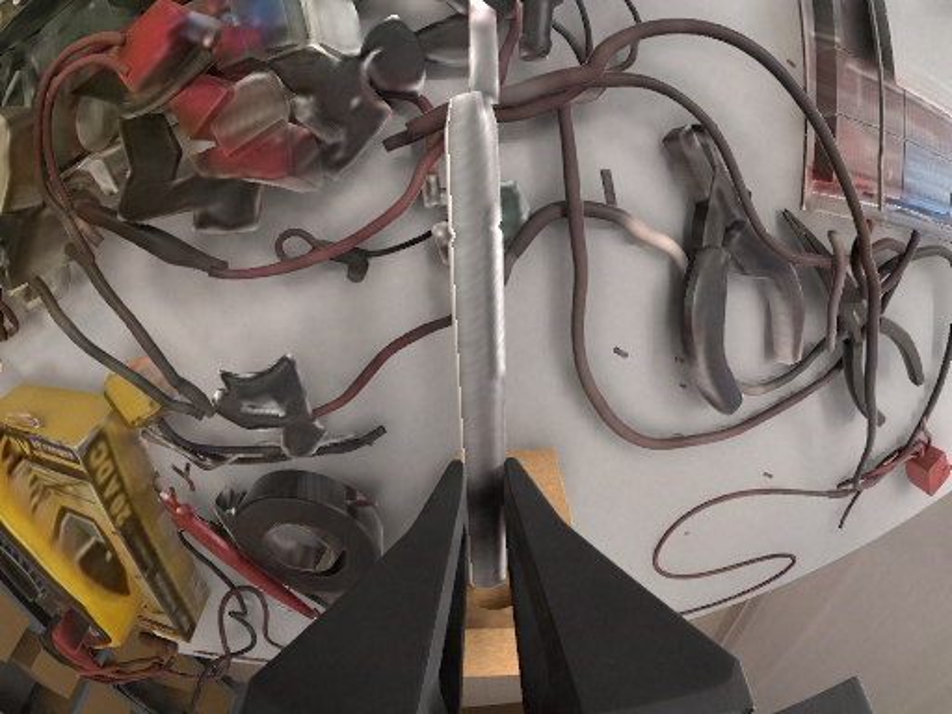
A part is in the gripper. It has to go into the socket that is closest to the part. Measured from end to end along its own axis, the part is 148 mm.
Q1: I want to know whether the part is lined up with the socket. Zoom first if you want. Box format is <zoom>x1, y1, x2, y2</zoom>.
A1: <zoom>390, 480, 580, 670</zoom>
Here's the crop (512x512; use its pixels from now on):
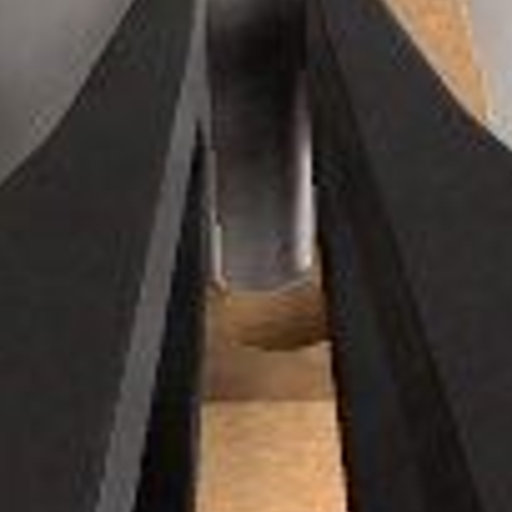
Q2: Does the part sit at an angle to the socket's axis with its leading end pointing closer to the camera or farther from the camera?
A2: Closer
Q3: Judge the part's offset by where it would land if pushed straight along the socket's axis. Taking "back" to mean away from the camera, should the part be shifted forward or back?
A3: forward
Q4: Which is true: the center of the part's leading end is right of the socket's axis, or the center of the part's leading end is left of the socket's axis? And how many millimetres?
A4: Left, 2 mm
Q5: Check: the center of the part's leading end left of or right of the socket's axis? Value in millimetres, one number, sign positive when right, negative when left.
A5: -2
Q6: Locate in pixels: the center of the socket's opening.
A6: (280, 314)
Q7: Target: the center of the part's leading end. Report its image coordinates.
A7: (260, 282)
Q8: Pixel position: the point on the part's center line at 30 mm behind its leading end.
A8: (253, 89)
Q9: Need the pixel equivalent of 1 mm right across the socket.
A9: 9.1
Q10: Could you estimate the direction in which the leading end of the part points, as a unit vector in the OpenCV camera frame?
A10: [0.04, 0.92, 0.38]
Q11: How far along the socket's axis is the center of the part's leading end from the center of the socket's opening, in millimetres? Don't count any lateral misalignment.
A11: 2 mm
